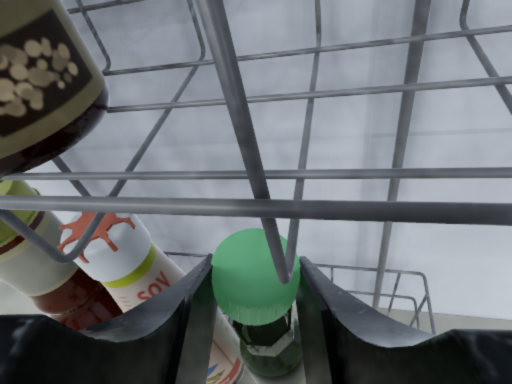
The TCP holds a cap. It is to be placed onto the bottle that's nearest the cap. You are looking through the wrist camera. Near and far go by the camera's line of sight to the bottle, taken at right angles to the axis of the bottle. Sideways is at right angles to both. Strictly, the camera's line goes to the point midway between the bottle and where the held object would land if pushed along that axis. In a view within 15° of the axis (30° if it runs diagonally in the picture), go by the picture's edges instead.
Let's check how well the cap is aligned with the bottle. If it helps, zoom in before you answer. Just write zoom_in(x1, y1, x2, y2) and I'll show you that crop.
zoom_in(150, 200, 330, 380)
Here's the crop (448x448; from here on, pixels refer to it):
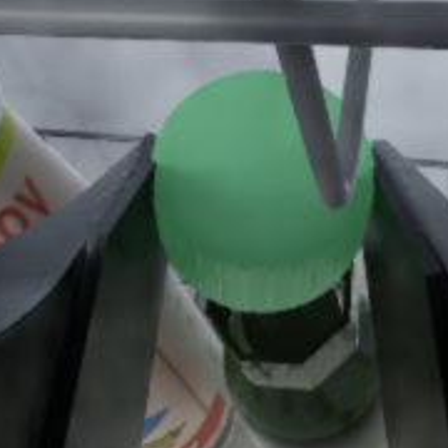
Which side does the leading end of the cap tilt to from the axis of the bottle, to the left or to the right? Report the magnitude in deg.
10.4 deg left
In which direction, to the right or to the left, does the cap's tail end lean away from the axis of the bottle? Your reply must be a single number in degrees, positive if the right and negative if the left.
10.4
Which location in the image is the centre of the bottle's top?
[280, 286]
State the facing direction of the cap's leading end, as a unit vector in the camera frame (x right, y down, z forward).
[-0.01, 0.70, 0.72]
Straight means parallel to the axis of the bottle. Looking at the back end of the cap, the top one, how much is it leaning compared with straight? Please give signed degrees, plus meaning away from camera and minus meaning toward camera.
-4.5°
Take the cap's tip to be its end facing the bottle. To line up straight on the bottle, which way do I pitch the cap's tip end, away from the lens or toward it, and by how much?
Toward the lens, 4.5°
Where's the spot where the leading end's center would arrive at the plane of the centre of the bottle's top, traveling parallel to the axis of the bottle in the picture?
[288, 276]
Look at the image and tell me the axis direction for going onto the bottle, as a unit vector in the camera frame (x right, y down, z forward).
[0.19, 0.69, 0.70]
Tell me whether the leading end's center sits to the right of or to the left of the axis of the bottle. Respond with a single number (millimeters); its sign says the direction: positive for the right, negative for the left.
2
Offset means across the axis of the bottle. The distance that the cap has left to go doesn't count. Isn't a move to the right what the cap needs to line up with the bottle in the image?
No
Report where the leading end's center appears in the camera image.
[261, 208]
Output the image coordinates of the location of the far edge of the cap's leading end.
[228, 125]
